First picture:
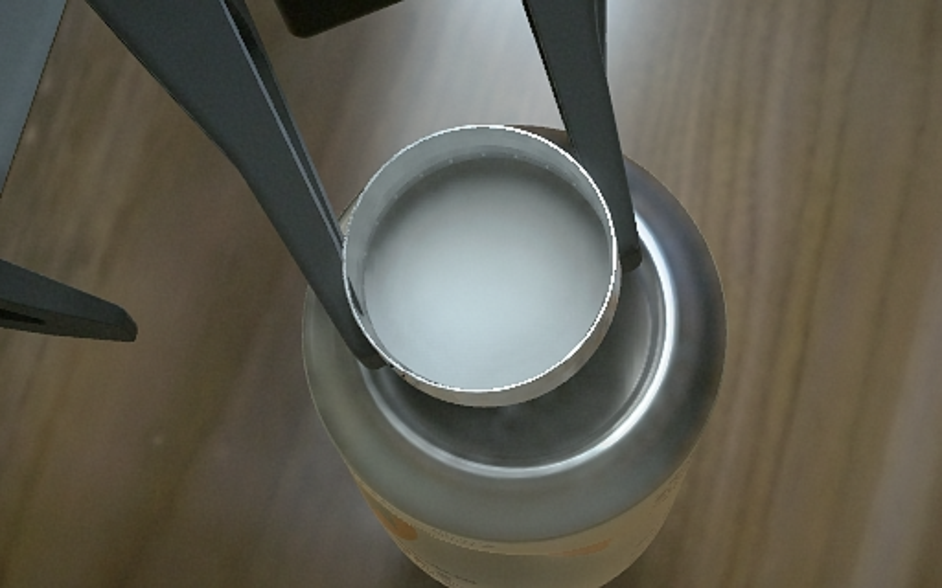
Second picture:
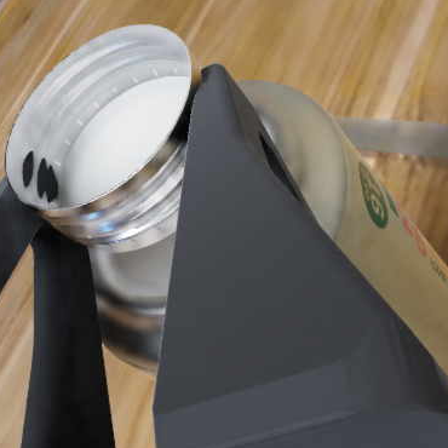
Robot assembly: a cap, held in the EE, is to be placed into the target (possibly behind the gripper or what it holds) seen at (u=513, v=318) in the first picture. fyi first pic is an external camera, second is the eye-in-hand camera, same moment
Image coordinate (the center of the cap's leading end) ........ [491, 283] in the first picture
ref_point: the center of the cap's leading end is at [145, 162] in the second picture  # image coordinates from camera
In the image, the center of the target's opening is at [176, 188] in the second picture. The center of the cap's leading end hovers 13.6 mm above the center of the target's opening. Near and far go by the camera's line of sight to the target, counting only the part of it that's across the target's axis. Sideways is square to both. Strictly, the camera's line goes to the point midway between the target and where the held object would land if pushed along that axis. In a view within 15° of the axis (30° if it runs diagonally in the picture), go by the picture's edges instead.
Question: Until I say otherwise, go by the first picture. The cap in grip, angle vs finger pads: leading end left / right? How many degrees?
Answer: 0 degrees

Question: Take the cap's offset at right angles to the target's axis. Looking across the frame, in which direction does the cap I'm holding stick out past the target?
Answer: To the left.

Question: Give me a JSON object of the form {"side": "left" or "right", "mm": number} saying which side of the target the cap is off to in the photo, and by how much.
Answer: {"side": "left", "mm": 3}

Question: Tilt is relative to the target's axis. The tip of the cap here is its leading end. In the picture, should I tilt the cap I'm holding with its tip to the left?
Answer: Yes

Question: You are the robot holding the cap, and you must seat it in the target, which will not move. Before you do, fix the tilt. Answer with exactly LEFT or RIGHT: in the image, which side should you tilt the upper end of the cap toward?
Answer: RIGHT

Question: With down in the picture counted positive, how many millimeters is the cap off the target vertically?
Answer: -3 mm

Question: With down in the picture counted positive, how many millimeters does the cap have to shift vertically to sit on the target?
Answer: 3 mm

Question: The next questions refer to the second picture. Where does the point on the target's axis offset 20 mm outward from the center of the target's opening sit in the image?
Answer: [115, 134]

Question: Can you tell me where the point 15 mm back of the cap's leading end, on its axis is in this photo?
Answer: [99, 116]

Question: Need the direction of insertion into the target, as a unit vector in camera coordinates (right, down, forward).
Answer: [0.59, 0.59, 0.55]

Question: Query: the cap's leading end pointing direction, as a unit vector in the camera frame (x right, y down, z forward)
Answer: [0.53, 0.61, 0.60]

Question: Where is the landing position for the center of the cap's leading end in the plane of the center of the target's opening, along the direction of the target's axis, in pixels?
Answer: [186, 198]

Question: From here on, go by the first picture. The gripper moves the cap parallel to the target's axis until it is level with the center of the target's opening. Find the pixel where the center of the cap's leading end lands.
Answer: [493, 302]
